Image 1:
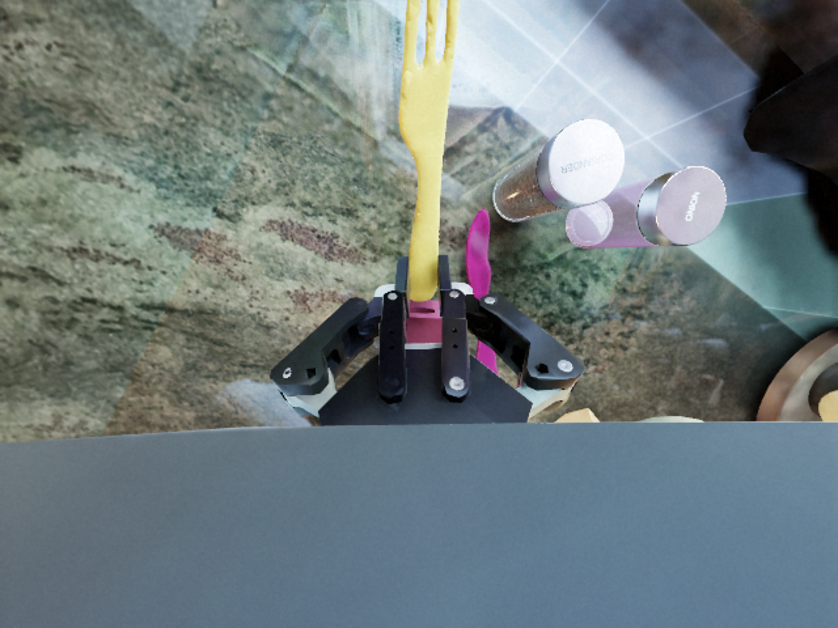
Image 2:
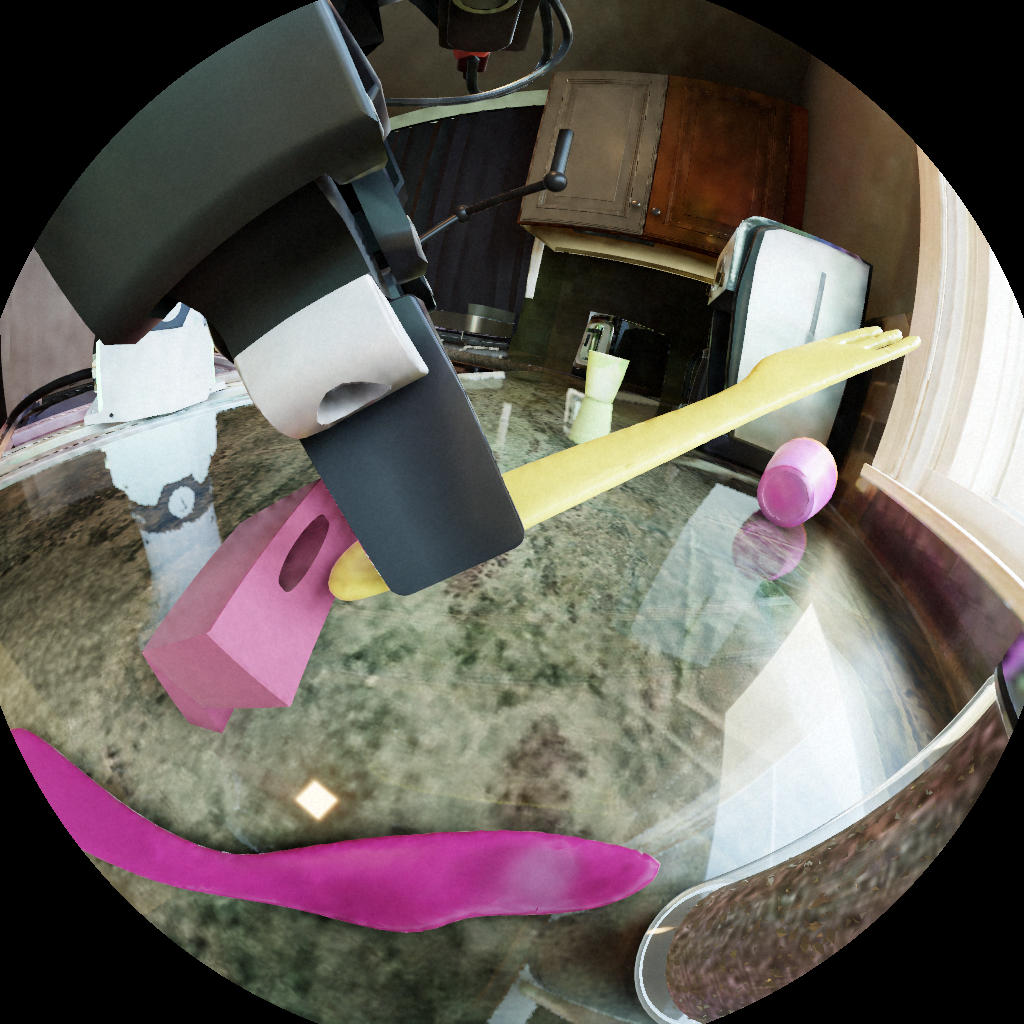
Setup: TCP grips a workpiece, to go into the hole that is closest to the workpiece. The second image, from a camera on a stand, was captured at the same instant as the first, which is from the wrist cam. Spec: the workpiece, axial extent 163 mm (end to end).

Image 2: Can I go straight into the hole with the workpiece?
No. Tilt the workpiece's back end 4° down in the image and 6° closer to the camera, pivoting on its leading end. Shift the workpiece 0.007 m up in the image and 0.002 m closer to the camera. Then guide it straight in.
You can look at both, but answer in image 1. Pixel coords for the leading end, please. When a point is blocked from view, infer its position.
(420, 301)
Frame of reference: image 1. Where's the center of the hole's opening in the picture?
(418, 310)
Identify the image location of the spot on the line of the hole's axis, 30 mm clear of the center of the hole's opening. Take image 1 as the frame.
(425, 277)
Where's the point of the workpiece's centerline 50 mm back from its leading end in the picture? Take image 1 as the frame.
(422, 241)
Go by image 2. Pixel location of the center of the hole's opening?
(305, 549)
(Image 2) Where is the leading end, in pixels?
(332, 577)
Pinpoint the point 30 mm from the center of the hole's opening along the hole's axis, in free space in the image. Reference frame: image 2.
(426, 500)
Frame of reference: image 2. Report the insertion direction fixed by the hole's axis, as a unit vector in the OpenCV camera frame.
[-0.93, 0.33, 0.19]
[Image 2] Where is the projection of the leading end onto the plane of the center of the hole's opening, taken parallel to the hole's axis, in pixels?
(323, 580)
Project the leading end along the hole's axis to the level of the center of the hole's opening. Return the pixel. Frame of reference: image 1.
(419, 303)
